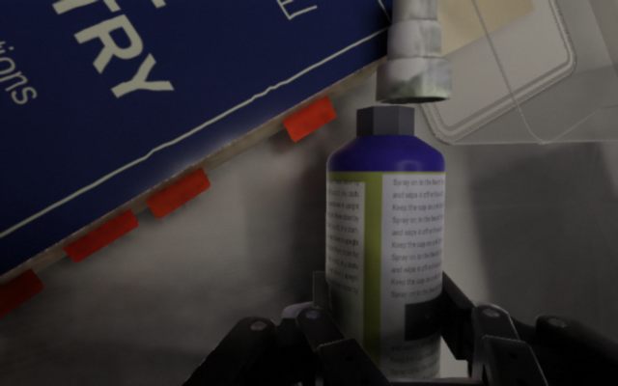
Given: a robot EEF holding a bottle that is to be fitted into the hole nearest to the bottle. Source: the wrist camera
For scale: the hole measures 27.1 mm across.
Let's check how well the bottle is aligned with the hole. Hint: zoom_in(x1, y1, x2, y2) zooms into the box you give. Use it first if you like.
zoom_in(250, 80, 510, 340)
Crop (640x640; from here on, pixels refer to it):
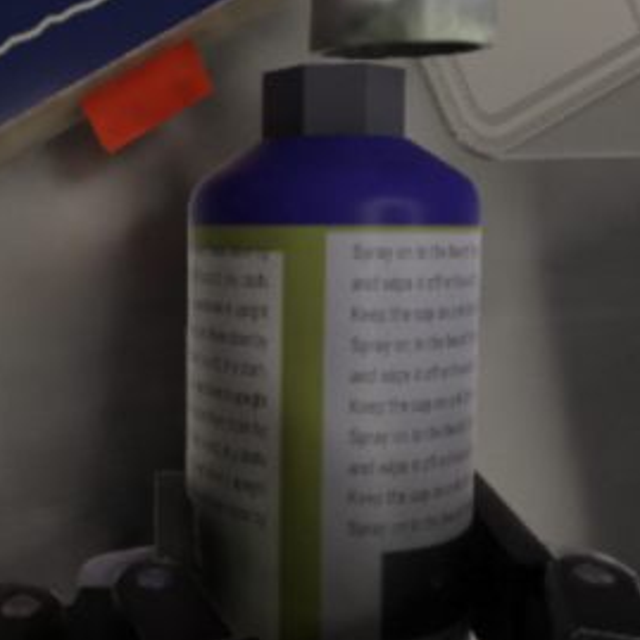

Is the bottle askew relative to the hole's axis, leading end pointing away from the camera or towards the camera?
away

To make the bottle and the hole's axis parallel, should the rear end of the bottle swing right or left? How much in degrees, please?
0°

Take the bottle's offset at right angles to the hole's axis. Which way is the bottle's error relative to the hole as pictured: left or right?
Left
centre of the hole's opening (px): (399, 50)
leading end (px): (331, 76)
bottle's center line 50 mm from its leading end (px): (327, 356)
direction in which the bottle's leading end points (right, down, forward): [0.00, -1.00, -0.06]
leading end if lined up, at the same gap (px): (398, 74)
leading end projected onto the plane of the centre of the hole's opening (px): (332, 52)
